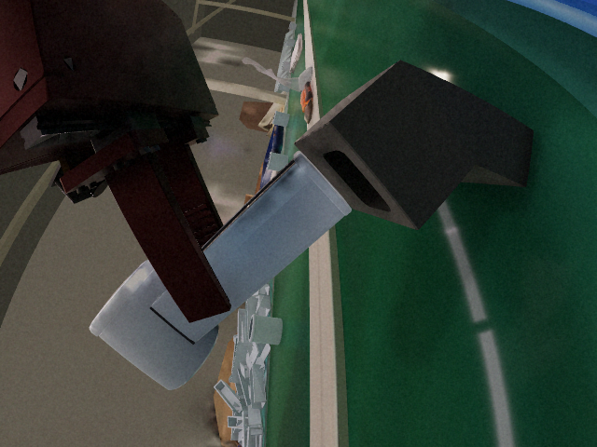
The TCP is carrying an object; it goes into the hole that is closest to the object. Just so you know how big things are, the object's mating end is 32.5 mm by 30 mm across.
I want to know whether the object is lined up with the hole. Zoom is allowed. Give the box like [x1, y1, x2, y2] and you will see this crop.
[150, 90, 430, 370]
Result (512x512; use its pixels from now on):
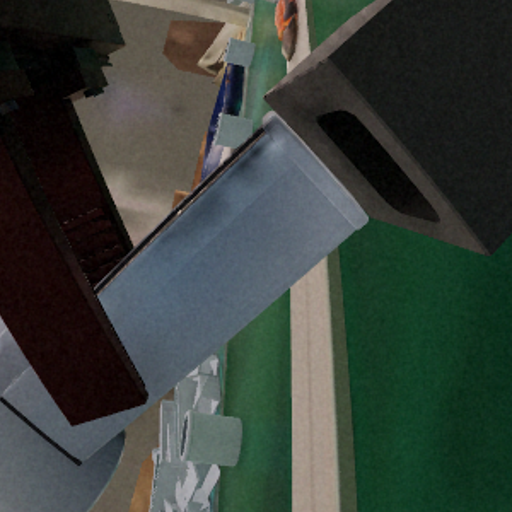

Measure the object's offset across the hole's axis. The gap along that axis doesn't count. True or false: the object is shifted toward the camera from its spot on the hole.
False

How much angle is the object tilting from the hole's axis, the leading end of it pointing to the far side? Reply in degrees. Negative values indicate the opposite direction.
-12

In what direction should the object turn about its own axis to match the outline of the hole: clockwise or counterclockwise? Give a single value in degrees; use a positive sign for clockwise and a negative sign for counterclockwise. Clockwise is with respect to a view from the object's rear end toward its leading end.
0
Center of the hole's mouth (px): [375, 166]
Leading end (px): [319, 160]
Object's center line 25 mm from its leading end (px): [243, 229]
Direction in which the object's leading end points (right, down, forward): [0.73, -0.66, -0.19]
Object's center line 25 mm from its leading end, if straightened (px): [244, 233]
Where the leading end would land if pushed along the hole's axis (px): [340, 140]
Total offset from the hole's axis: 12 mm
